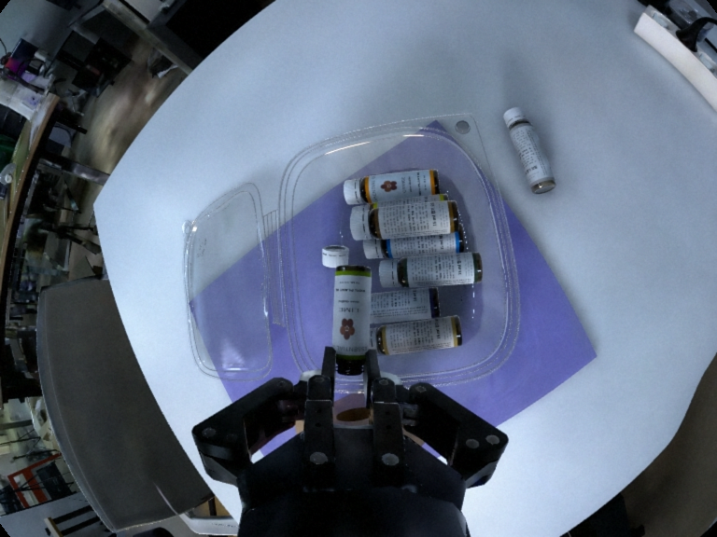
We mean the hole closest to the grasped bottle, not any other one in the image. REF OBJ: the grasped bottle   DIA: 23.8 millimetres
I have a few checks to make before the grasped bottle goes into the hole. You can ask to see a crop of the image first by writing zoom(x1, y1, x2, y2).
zoom(210, 240, 440, 470)
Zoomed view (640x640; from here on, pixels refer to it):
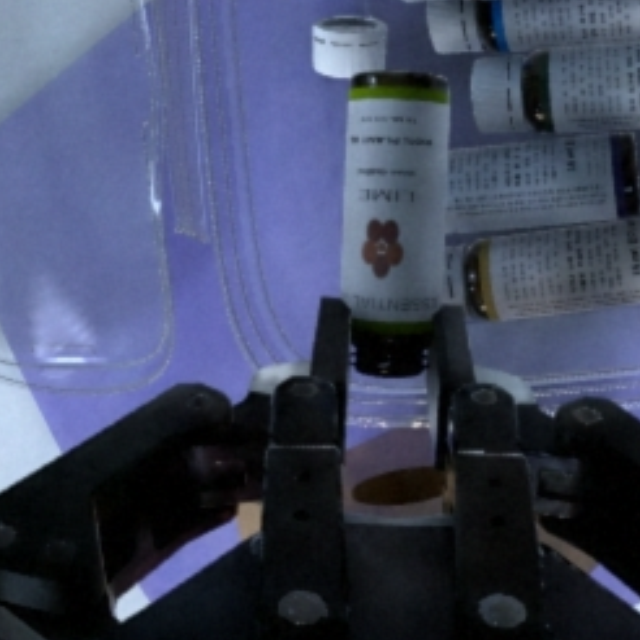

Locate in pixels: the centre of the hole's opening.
(408, 485)

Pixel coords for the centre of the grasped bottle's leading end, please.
(388, 370)

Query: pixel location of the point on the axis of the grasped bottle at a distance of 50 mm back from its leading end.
(396, 160)

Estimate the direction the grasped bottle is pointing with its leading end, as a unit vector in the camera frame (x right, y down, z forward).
[-0.04, 0.99, -0.12]

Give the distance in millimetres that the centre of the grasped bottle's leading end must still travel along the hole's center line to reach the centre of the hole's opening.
27.8 mm

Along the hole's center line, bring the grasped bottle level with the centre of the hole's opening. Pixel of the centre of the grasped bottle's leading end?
(407, 479)

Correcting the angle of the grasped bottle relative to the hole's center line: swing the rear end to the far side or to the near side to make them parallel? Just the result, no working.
Far side

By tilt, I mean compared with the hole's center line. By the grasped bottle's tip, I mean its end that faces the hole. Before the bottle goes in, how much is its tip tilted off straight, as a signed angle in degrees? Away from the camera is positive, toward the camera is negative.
+3°

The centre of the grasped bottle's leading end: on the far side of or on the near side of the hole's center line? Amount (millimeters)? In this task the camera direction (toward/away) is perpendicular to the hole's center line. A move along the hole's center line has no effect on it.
Far side, 4.1 mm

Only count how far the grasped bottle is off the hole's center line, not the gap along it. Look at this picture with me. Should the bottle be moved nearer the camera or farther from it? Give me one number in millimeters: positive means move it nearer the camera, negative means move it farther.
+4.1 mm

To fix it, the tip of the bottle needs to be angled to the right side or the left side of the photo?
It needs to be angled to the right side.

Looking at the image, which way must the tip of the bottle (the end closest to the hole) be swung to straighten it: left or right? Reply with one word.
right
